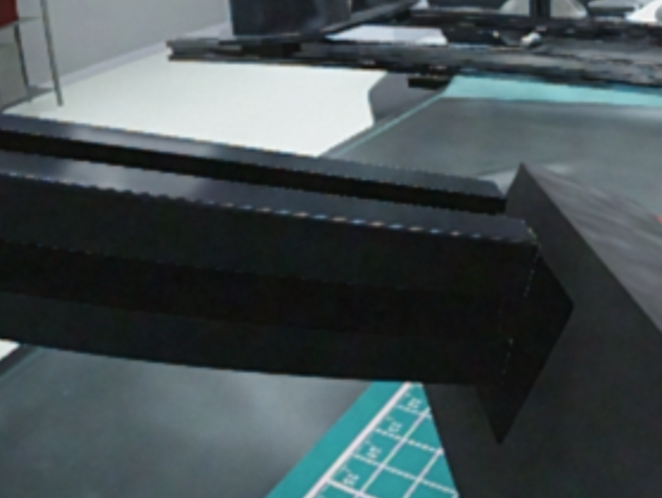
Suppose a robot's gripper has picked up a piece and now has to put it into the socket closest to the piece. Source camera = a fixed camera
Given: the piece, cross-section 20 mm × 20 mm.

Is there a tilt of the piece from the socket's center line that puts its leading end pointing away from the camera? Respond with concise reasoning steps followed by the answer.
If it were straight, the piece would be seen about 65° from end-on
It's seen about 70° from end-on
Its back end leans 70 - 65 = 5° away from the camera, so its leading end points toward the camera
Answer: No
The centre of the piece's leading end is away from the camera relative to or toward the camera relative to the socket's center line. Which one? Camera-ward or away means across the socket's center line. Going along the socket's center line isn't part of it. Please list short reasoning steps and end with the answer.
Leading end at [495, 279], socket at [508, 330]
Gap along the axis ≈ 4.6 mm
Pushed straight in, it lands at [526, 287]
Its miss has a component of 7.3 px toward the camera
Scale that way ≈ 3.49 px/mm
Offset = 7.3 / 3.49 = 2.1 mm
Answer: Toward
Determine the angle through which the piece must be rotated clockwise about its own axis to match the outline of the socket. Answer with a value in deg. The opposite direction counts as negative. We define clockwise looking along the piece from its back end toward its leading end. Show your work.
Across its leading end, its midline runs from [478, 344] to [514, 208]
Matched to the socket, that would run from [478, 343] to [515, 208]
So it's rolled about 1° counterclockwise
Answer: 1
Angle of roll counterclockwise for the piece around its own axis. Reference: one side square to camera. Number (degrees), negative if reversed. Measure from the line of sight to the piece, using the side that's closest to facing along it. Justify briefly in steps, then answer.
Across its leading end, its midline runs from [478, 344] to [514, 208]
Square to the camera, that would run from [489, 357] to [502, 201]
So it's rolled about 27° clockwise
Answer: -27
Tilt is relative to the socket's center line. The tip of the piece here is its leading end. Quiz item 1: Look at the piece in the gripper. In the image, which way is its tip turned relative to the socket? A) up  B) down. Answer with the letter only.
A
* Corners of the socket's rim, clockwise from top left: [518, 222], [575, 306], [499, 448], [458, 348]
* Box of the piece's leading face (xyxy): [461, 178, 540, 389]
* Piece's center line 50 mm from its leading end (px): [94, 234]
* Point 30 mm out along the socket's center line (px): [287, 276]
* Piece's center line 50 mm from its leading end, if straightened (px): [100, 164]
